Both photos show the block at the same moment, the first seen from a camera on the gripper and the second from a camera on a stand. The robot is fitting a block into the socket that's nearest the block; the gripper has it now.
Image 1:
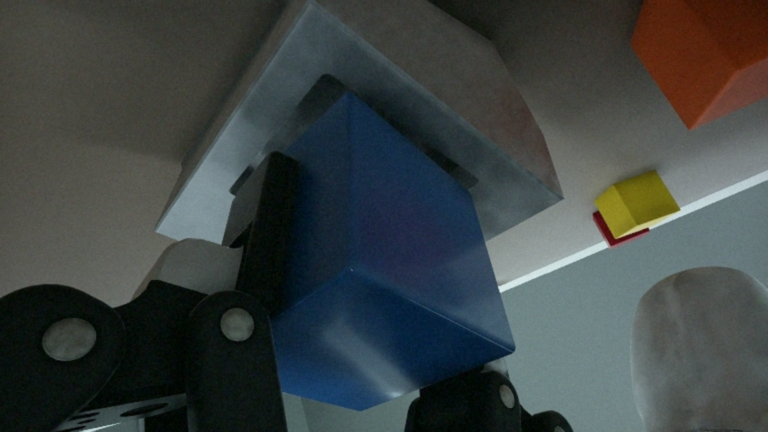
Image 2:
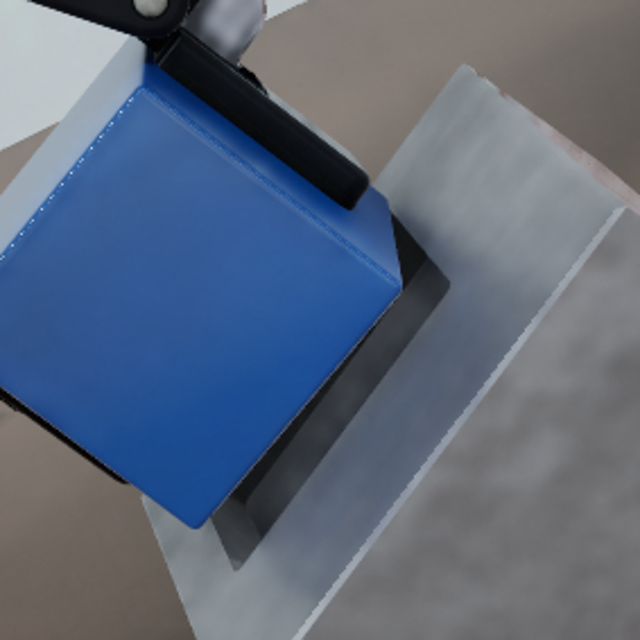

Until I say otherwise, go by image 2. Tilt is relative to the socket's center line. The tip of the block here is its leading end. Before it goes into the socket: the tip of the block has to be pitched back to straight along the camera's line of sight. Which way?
Away from the lens
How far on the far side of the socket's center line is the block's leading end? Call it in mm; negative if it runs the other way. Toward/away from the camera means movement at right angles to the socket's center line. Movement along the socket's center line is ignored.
0.5
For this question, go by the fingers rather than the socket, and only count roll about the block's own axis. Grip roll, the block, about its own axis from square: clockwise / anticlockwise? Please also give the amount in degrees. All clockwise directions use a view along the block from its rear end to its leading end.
7.0° clockwise
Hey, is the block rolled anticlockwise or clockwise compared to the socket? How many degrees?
6.6° clockwise
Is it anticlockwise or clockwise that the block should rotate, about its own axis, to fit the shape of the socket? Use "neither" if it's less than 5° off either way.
Anticlockwise
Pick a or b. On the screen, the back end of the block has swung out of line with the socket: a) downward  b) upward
b
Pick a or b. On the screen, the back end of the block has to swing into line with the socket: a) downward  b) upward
a
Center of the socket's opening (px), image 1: (350, 186)
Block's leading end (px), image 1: (353, 195)
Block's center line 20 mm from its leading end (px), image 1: (355, 250)
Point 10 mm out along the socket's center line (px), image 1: (348, 212)
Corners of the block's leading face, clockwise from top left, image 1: (230, 199), (349, 86), (472, 191), (356, 264)
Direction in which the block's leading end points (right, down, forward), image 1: [-0.07, -0.74, 0.66]
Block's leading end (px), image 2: (297, 362)
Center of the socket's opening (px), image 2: (312, 379)
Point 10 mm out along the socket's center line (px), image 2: (260, 344)
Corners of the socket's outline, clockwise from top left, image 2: (382, 201), (452, 284), (235, 575), (186, 465)
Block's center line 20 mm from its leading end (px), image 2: (195, 284)
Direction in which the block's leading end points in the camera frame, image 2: [0.78, 0.60, 0.19]
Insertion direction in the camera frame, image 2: [0.79, 0.55, 0.28]
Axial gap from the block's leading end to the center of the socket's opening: 3.4 mm
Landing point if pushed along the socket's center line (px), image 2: (315, 374)
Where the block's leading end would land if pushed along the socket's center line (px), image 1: (354, 186)
